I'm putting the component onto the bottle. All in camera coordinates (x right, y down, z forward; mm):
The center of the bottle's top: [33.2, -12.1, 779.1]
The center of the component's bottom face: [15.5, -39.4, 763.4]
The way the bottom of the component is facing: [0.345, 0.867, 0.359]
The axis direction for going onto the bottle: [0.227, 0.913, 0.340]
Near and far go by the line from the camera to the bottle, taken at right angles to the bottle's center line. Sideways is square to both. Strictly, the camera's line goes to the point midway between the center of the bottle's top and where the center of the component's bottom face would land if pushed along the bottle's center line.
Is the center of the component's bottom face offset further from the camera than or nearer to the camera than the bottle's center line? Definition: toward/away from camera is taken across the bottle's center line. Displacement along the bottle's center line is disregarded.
Nearer

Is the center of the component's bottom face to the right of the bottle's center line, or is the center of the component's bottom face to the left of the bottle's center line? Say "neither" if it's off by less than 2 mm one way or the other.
Left

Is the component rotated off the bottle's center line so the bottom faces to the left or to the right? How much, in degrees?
Right, 7°

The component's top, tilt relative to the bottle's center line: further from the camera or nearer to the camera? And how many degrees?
Nearer, 2°
